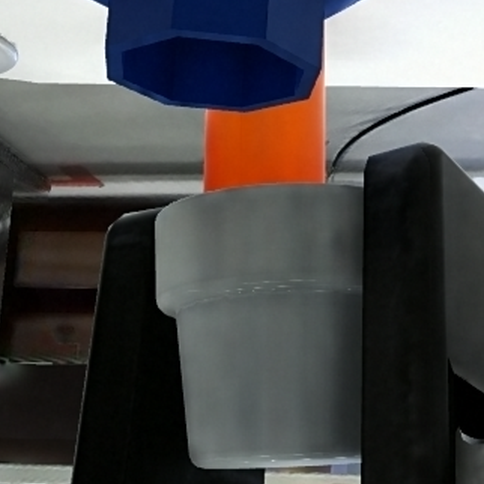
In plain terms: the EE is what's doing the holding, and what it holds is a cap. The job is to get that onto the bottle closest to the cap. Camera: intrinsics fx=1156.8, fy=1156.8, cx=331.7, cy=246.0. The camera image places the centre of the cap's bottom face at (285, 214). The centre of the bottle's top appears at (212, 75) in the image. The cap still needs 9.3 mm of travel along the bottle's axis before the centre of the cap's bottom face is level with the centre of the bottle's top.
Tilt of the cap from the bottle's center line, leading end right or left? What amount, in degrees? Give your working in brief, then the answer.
Leading end at (285, 214)
20 mm back along its center line: (292, 423)
If it were straight, that would be at (275, 423)
The difference has a component of 16.7 px right
At about 10.79 px/mm, that's 16.7 / 10.79 = 1.5 mm
Its back end leans asin(1.5 / 20) = 4° that way, so its leading end points left
So: left, 4°
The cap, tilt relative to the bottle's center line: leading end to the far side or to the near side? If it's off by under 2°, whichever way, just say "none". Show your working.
Leading end at (285, 214)
20 mm back along its center line: (292, 423)
If it were straight, that would be at (275, 423)
The difference has a component of 0.4 px to the far side
At about 0.98 px/mm, that's 0.4 / 0.98 = 0.4 mm
Its back end leans asin(0.4 / 20) = 1° that way, so its leading end points to the near side
So: none
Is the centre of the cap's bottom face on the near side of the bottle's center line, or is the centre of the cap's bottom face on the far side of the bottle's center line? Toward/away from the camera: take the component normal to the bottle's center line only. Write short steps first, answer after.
Leading end at (285, 214), bottle at (212, 75)
Gap along the axis ≈ 9.3 mm
Pushed straight on, it lands at (290, 122)
Its miss has a component of 42.2 px to the far side
Scale that way ≈ 3.75 px/mm
Offset = 42.2 / 3.75 = 11.3 mm
So: far side
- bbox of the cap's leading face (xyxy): [155, 180, 414, 241]
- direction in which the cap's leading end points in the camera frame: [-0.04, -0.98, 0.20]
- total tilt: 5°
